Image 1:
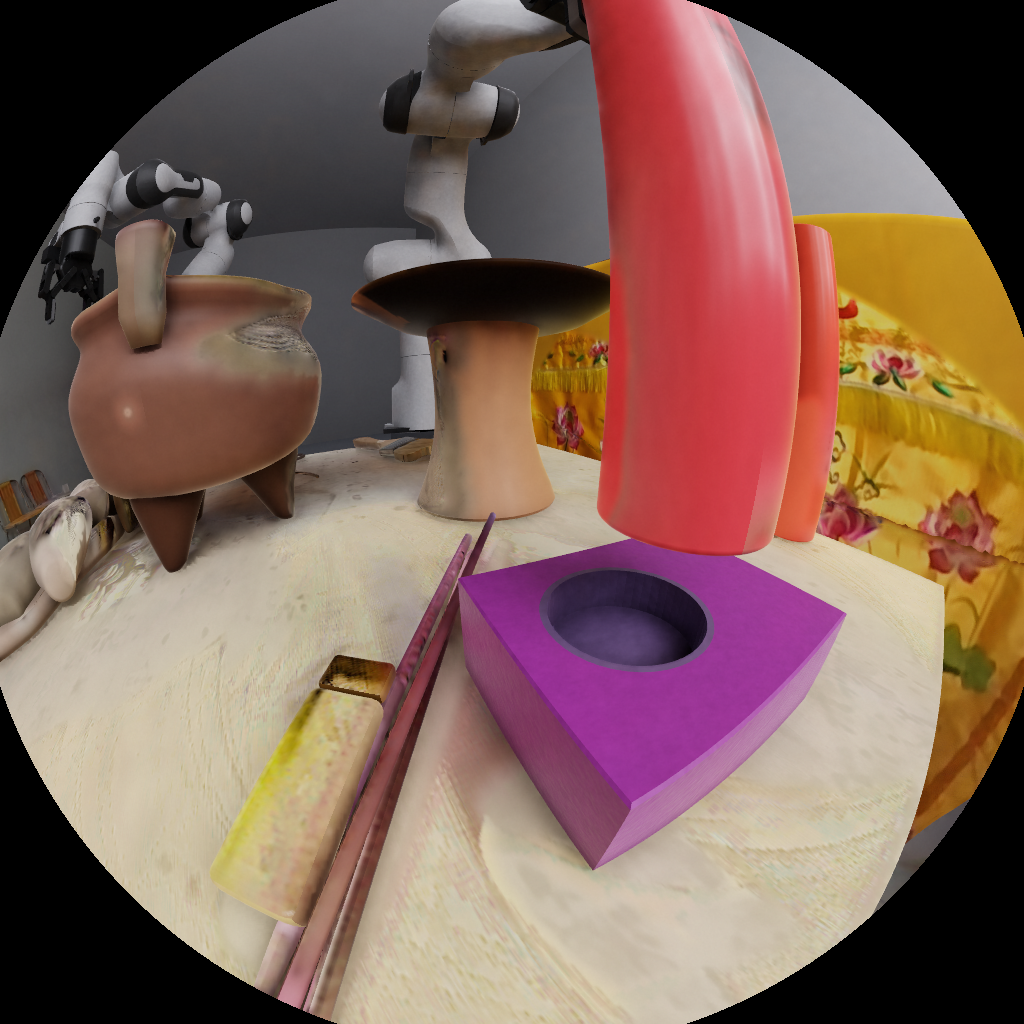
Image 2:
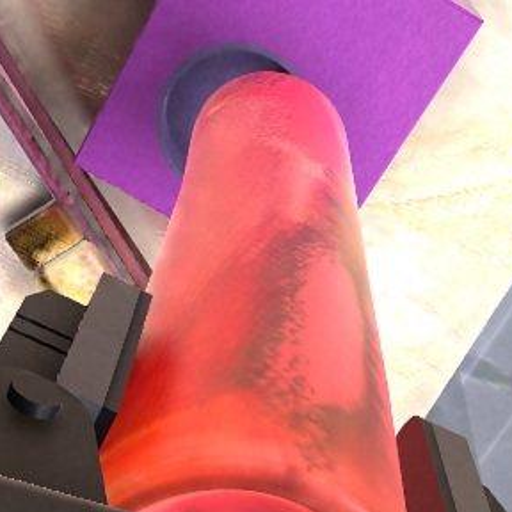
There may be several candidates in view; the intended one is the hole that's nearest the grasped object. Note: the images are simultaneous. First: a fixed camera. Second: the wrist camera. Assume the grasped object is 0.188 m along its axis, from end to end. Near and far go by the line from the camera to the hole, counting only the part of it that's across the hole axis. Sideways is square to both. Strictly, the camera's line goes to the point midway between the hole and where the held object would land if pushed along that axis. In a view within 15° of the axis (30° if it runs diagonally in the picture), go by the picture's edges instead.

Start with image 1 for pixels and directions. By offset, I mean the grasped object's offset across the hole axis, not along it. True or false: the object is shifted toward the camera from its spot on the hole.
True
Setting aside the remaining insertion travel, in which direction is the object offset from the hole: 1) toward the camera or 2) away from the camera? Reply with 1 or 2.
1
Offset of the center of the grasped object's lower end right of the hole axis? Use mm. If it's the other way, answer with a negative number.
+9.0
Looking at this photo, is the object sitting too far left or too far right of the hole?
It's sitting too far right.
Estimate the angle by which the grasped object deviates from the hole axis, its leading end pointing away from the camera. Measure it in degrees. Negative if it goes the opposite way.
-1
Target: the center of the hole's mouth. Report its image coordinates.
(628, 609)
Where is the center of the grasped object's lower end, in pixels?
(684, 519)
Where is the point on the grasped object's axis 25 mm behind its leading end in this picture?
(698, 393)
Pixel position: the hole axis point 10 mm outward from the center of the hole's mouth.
(634, 572)
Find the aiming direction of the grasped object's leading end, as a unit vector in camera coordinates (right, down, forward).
[-0.01, 0.95, 0.32]
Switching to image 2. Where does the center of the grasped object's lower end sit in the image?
(269, 149)
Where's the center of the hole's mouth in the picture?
(236, 125)
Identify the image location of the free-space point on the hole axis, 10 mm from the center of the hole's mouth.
(234, 136)
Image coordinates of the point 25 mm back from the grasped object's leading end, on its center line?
(265, 178)
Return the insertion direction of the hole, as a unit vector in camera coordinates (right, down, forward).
[0.08, -0.48, 0.87]
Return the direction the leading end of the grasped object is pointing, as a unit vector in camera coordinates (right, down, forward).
[0.09, -0.46, 0.88]
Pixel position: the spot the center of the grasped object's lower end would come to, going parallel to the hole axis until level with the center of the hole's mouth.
(271, 123)
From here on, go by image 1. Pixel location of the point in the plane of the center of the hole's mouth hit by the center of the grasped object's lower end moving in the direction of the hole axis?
(665, 618)
